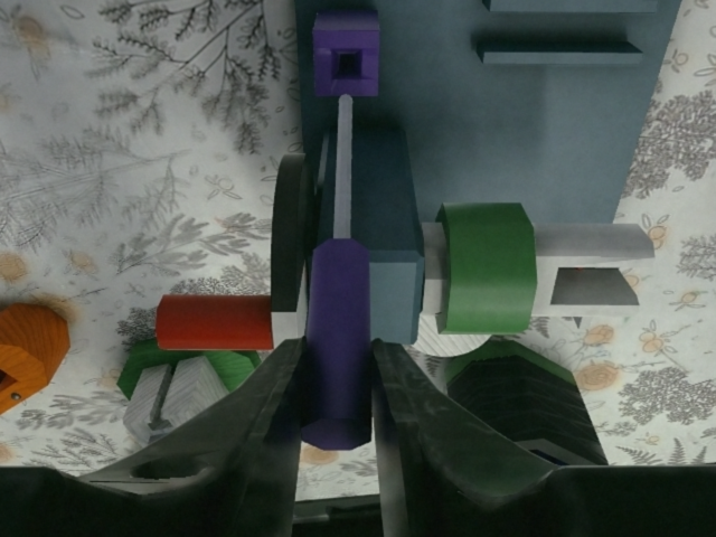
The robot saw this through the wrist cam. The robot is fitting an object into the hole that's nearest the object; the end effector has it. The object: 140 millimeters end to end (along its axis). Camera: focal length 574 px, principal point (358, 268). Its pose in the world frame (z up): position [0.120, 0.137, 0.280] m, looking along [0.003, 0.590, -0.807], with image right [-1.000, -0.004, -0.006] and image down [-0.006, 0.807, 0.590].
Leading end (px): (345, 97)
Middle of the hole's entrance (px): (346, 64)
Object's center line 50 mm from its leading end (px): (343, 180)
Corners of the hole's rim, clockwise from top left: (332, 49), (360, 49), (360, 78), (332, 78)
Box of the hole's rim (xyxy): [332, 49, 360, 78]
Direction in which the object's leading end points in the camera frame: [0.00, -0.74, 0.67]
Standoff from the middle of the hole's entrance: 14.4 mm
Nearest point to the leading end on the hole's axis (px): (345, 75)
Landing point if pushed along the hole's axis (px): (346, 85)

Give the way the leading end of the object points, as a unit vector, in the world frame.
[0.01, -0.20, -0.98]

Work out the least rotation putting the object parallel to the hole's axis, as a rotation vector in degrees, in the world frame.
[12, 0, 0]

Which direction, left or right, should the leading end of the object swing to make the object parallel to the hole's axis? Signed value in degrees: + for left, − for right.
-1

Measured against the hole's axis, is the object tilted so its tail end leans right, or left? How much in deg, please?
Right, 1°

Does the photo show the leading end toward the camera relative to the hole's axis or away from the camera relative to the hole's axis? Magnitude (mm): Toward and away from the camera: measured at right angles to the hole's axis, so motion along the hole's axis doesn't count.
Away, 8.5 mm

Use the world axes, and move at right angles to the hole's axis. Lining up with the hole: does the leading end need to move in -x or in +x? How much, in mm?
0.0 mm

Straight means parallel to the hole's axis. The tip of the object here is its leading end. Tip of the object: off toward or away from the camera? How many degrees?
Toward, 12°

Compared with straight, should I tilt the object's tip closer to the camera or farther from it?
Farther from the camera.
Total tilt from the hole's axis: 12°
